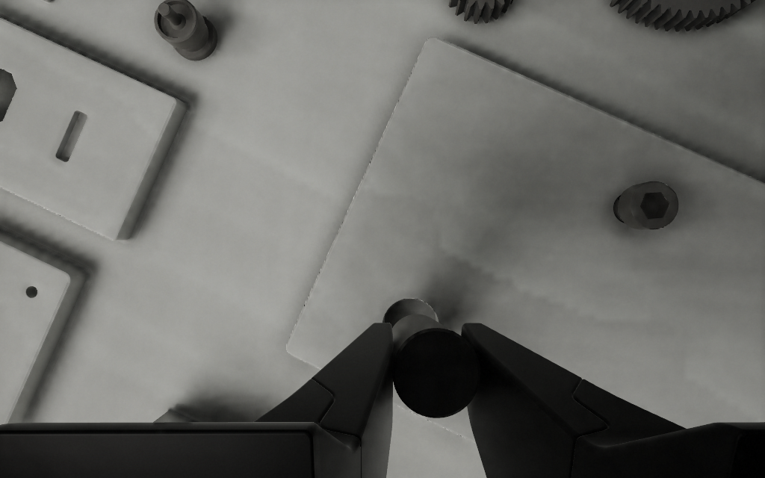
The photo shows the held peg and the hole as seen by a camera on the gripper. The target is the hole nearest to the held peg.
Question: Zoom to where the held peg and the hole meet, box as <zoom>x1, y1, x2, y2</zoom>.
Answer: <zoom>300, 288, 490, 478</zoom>
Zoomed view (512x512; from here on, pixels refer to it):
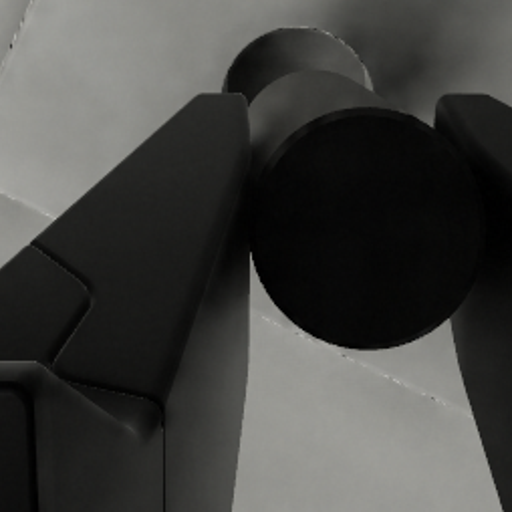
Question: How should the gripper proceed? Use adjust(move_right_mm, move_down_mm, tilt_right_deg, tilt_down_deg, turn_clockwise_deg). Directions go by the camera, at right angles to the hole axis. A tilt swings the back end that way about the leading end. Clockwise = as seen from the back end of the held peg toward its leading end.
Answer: adjust(-1.6, -2.7, -3, 6, 0)
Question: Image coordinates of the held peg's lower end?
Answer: (314, 147)
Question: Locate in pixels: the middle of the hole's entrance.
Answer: (297, 103)
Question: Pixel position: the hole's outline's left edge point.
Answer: (221, 102)
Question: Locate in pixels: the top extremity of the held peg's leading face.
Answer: (313, 69)
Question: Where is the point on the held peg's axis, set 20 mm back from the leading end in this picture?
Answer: (330, 172)
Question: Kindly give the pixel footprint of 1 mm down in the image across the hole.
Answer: 9.0
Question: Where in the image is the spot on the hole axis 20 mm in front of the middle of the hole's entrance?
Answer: (300, 141)
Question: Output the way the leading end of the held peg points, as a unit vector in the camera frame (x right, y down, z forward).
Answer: [0.00, 0.10, 1.00]
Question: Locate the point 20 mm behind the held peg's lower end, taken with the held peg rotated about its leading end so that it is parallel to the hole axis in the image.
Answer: (320, 197)
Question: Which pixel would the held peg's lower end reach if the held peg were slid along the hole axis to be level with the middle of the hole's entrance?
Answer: (311, 127)
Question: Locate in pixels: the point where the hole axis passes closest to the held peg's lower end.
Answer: (299, 121)
